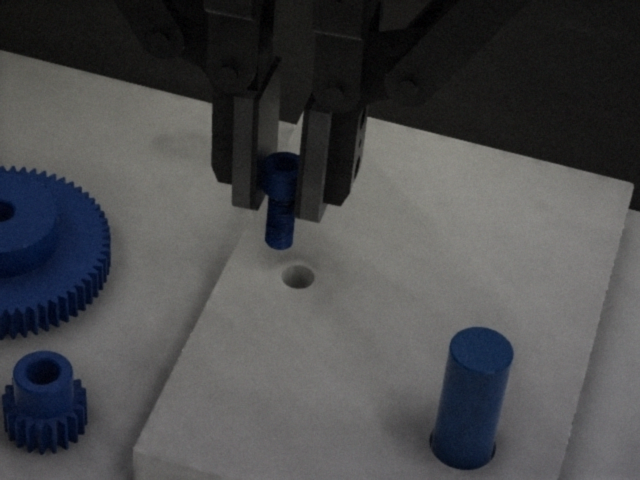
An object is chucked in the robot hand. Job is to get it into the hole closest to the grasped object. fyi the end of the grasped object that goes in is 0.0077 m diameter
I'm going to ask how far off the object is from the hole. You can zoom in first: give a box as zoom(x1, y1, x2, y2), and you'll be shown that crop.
zoom(150, 130, 360, 340)
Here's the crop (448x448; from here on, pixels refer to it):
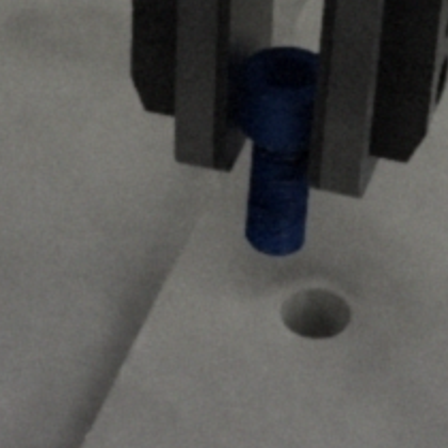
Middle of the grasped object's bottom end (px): [274, 237]
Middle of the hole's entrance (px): [315, 312]
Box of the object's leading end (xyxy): [244, 219, 304, 256]
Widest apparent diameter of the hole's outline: 69 px
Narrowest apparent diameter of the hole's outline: 48 px
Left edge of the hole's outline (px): [281, 309]
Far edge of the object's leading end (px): [276, 218]
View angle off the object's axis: 51 degrees
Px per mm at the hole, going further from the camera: 5.4
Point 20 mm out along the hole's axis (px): [325, 201]
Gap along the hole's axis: 10 mm
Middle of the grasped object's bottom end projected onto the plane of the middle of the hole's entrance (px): [270, 292]
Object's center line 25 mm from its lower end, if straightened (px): [285, 93]
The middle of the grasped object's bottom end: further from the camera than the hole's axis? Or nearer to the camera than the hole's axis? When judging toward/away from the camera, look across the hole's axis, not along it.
Further
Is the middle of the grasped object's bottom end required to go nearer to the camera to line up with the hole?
Yes
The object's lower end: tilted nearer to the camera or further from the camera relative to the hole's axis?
Nearer
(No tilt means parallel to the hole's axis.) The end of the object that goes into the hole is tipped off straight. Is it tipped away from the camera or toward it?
toward
